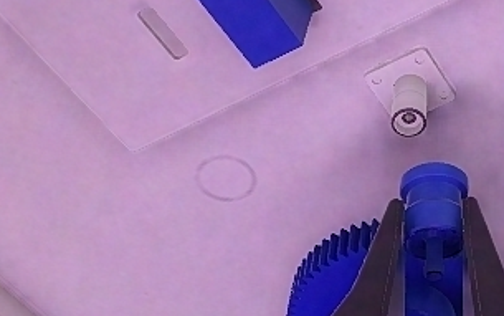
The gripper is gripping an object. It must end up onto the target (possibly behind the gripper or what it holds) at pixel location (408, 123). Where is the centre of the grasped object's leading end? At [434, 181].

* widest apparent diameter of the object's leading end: 69 px
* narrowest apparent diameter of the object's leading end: 39 px
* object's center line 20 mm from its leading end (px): [434, 265]
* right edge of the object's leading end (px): [468, 180]
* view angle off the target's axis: 37 degrees
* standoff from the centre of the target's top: 21.3 mm
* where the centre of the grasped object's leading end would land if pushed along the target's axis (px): [434, 121]
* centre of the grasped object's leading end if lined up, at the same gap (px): [406, 183]
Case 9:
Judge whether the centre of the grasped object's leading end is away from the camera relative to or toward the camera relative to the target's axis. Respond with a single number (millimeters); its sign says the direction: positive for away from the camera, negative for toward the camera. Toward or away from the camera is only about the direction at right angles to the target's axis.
-0.6
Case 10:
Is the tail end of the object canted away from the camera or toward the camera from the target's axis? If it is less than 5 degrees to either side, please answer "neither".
away
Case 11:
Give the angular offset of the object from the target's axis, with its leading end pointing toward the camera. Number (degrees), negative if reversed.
15
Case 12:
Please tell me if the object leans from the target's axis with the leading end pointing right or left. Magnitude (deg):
0 degrees
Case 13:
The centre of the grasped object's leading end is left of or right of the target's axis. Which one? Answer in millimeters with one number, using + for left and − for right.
-6.0
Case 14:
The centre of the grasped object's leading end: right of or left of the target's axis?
right
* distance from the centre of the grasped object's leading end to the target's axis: 6.1 mm
